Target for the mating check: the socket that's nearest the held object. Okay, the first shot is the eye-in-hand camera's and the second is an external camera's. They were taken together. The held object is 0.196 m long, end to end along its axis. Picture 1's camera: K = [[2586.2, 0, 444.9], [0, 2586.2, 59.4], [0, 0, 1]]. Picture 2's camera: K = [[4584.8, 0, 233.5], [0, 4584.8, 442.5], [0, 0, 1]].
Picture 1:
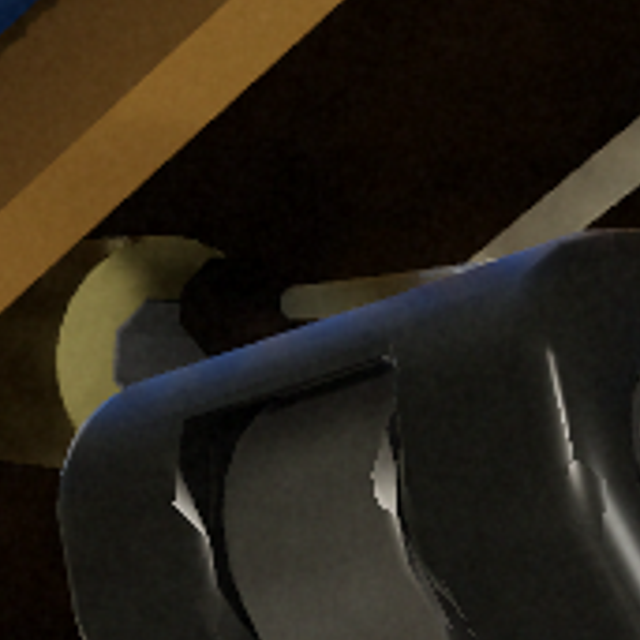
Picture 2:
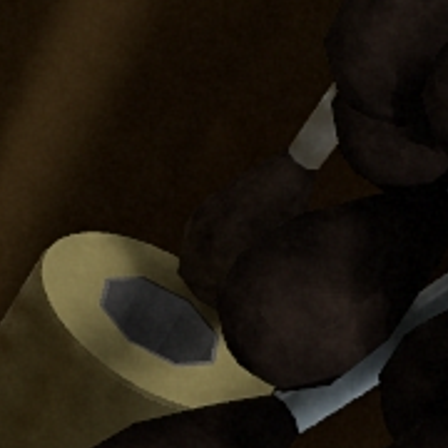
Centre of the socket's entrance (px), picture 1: (167, 357)
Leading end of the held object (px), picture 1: (205, 309)
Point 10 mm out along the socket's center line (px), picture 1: (205, 358)
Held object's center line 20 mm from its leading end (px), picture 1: (294, 303)
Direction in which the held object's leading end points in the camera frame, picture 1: [-0.58, 0.11, 0.81]
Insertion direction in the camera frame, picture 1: [-0.53, 0.08, 0.84]
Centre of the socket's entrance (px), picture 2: (160, 321)
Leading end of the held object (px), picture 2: (204, 295)
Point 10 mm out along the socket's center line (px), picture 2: (203, 251)
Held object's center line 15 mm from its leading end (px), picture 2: (278, 192)
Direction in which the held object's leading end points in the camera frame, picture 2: [-0.53, 0.71, 0.46]
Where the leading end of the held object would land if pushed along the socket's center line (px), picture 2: (195, 309)
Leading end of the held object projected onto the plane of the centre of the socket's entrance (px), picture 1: (197, 309)
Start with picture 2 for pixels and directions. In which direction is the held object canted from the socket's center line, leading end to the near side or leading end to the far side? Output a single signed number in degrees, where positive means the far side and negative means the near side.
-2.7
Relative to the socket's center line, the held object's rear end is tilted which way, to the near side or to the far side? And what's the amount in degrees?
2.7 deg to the far side
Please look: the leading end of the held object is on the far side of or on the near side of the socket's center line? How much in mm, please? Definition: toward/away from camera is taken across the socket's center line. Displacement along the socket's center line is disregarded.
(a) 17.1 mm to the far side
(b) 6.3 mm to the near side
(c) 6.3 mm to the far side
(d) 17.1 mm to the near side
c
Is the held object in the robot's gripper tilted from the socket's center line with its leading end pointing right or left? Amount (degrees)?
3.0 deg left
